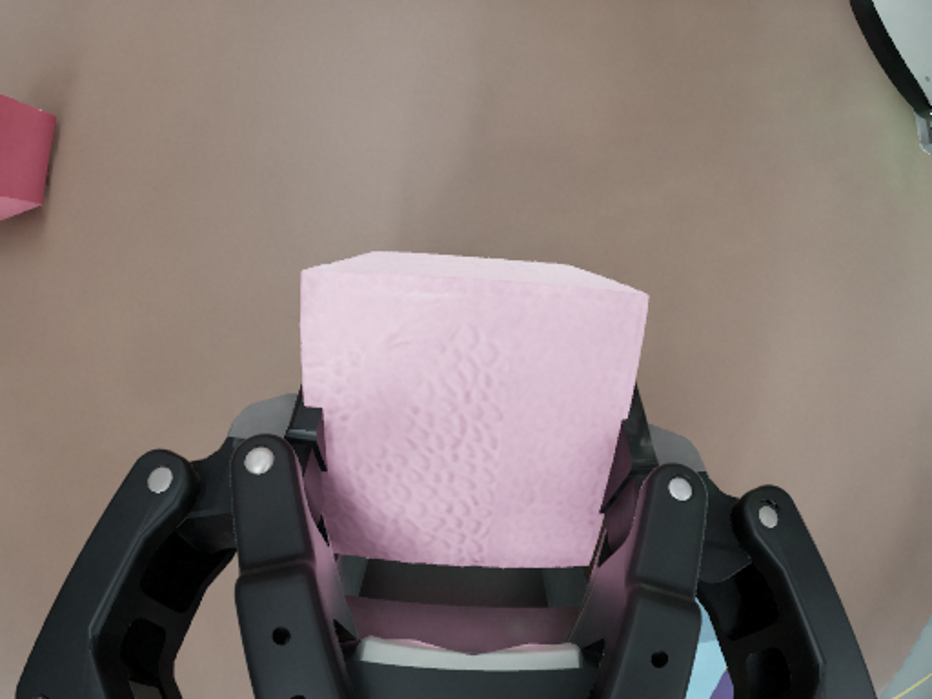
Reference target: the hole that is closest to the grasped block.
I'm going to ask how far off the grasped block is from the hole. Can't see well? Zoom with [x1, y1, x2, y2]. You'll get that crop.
[220, 169, 750, 699]
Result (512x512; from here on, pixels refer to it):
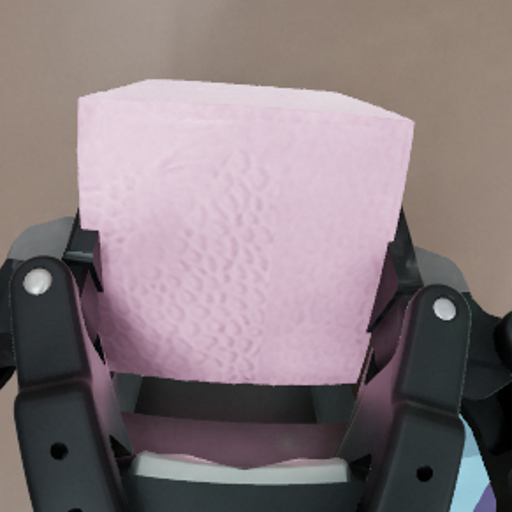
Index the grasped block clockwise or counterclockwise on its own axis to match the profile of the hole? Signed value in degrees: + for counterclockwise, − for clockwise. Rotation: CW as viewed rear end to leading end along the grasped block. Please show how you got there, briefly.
Across its leading end, its midline runs from [123, 301] to [332, 314]
Matched to the hole, that would run from [123, 301] to [332, 314]
So it's rolled about 0°
=> 0
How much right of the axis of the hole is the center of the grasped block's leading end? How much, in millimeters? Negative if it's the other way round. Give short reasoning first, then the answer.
Leading end at [228, 310], hole at [234, 339]
Gap along the axis ≈ 9.3 mm
Pushed straight in, it lands at [226, 335]
Its miss has a component of 8.9 px left
Scale that way ≈ 3.42 px/mm
Offset = 8.9 / 3.42 = 2.6 mm
=> -2.6
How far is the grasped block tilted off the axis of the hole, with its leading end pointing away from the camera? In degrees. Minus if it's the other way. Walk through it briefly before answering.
Leading end at [228, 310]
50 mm back along its center line: [240, 134]
If it were straight, that would be at [245, 136]
The difference has a component of 2.0 px farther from the camera
At about 0.91 px/mm, that's 2.0 / 0.91 = 2.2 mm
Its rear end leans asin(2.2 / 50) = 3° that way, so its leading end points closer to the camera
=> -3
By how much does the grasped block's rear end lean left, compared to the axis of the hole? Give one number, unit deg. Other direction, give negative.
1
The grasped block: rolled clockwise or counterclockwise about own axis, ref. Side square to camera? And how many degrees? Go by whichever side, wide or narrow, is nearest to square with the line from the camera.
Counterclockwise, 1°
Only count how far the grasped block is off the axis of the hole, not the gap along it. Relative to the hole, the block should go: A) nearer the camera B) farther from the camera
A
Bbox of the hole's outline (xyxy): [102, 274, 361, 423]
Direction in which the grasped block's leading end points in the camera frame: [-0.07, 0.96, 0.26]
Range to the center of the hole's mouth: 12.8 cm
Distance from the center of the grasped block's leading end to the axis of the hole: 3.0 mm
